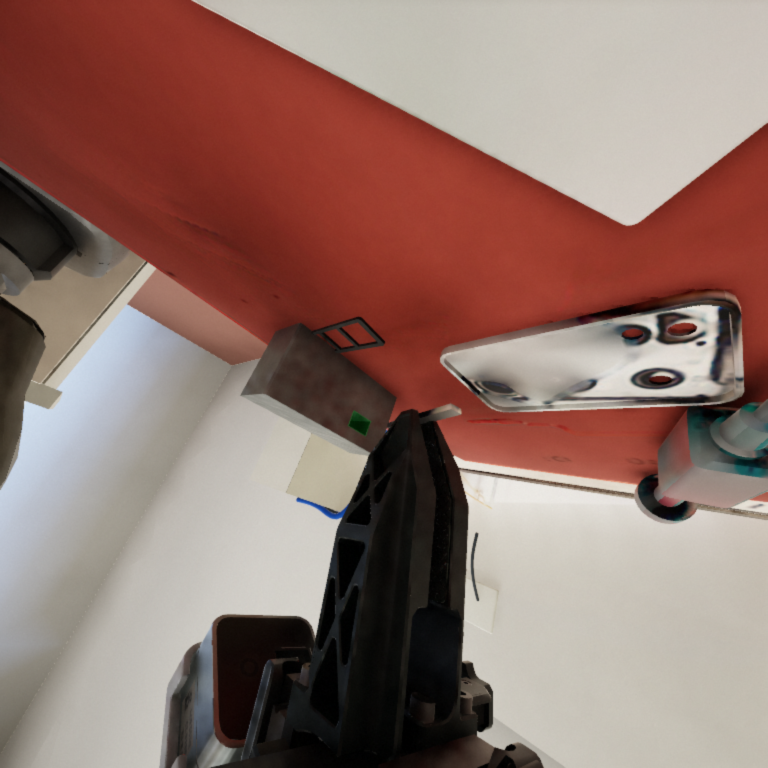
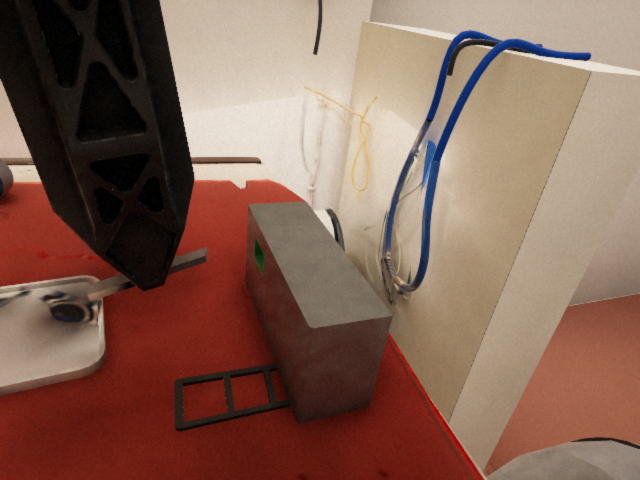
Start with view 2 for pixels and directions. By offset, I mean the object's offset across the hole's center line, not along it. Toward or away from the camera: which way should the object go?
Toward the camera

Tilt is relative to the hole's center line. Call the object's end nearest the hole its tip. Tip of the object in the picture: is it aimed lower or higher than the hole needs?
higher

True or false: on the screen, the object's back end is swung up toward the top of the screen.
False

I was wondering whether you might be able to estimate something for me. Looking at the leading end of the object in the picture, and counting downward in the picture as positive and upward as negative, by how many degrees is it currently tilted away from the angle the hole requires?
-14°

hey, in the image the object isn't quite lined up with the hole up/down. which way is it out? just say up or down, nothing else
up

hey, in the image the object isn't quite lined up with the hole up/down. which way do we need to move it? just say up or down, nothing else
down

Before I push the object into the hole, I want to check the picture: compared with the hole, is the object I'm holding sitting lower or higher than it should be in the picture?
higher
